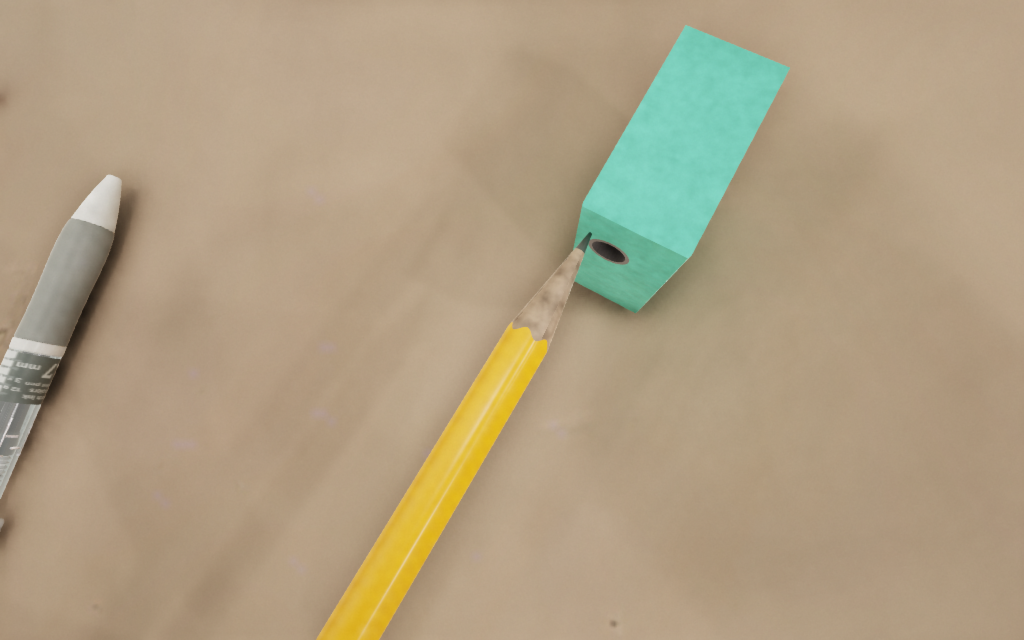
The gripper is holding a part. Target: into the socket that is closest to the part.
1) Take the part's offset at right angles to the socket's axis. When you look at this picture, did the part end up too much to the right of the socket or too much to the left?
left
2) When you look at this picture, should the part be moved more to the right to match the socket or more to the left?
right
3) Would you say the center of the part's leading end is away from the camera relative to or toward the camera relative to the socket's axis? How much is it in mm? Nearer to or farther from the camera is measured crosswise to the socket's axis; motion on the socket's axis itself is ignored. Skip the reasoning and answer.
Toward, 6 mm
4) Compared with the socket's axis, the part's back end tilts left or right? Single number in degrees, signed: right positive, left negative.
-1
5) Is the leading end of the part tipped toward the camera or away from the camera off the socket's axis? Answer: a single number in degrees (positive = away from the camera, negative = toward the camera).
3
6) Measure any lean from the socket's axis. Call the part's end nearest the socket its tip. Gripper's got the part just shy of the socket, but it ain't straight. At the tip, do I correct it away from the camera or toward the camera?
Toward
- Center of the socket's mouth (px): (608, 252)
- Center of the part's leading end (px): (590, 232)
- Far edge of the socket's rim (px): (604, 257)
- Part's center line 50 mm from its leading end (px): (420, 517)
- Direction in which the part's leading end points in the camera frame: [0.51, -0.84, 0.20]
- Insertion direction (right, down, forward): [0.50, -0.86, 0.14]
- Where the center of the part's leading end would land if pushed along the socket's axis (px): (593, 228)
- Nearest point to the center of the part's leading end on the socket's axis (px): (606, 256)
